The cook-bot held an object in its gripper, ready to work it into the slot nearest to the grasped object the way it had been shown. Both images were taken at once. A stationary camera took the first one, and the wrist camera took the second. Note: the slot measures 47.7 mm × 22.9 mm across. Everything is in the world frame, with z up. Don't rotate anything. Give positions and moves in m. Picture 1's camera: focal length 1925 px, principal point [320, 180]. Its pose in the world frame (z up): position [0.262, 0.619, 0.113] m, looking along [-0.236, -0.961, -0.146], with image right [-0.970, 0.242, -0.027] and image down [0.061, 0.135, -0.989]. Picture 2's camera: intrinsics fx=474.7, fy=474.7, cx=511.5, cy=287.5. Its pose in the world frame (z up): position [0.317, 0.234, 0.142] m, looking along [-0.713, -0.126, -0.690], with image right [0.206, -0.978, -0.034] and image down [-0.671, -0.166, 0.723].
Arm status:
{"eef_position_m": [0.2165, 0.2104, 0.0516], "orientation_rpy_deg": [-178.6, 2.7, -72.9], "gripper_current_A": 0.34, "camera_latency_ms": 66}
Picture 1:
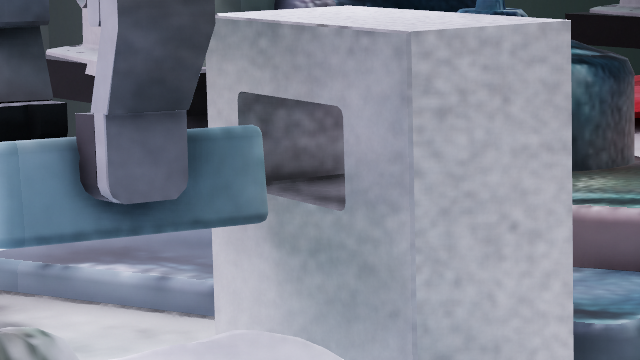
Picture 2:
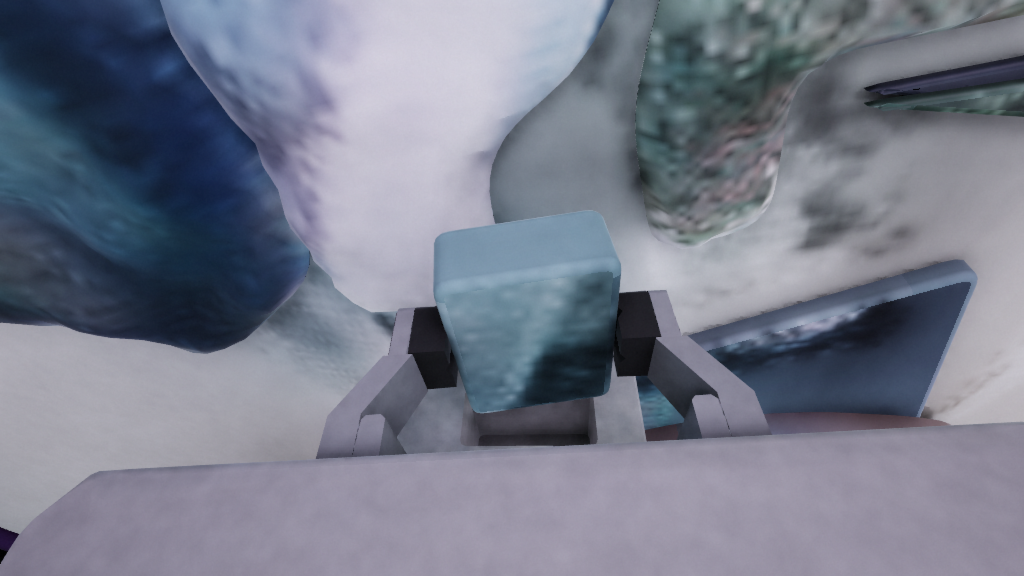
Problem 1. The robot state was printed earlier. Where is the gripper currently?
[0.2165, 0.2104, 0.0516]
